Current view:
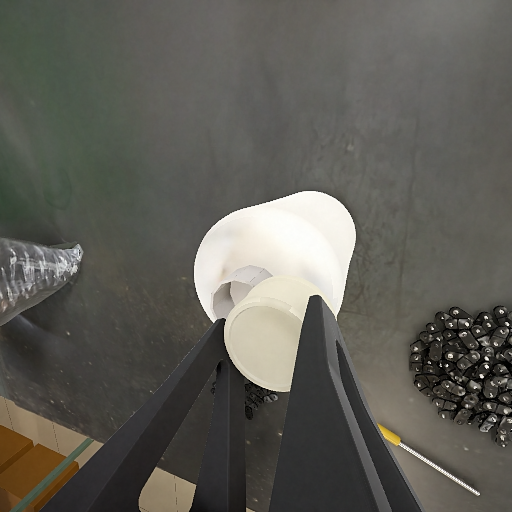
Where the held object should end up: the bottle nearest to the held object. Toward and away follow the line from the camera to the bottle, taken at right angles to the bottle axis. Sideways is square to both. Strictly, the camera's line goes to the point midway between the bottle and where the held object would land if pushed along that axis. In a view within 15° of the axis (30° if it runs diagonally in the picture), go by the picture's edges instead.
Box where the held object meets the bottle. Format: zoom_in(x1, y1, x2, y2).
zoom_in(180, 210, 450, 480)
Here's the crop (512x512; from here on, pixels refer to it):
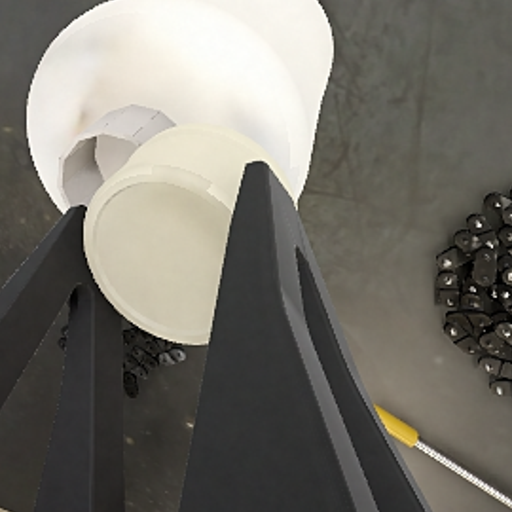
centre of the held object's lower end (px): (207, 205)
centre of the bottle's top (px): (111, 187)
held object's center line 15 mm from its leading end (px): (185, 235)
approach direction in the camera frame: [0.35, -0.26, 0.90]
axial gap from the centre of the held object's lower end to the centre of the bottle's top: 7.9 mm
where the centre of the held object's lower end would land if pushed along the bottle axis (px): (215, 191)
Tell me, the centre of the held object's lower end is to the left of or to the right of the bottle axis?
right
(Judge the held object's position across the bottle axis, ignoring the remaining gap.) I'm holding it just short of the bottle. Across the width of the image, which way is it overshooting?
To the right.
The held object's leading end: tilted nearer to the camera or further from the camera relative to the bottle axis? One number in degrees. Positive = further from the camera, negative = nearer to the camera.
1
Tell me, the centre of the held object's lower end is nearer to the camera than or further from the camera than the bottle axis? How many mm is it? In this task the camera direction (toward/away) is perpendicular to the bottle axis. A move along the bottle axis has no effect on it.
17.8 mm nearer
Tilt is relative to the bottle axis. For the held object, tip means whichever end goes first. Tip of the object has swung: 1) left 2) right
2
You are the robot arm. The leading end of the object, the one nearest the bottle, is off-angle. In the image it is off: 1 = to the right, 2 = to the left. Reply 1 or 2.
1
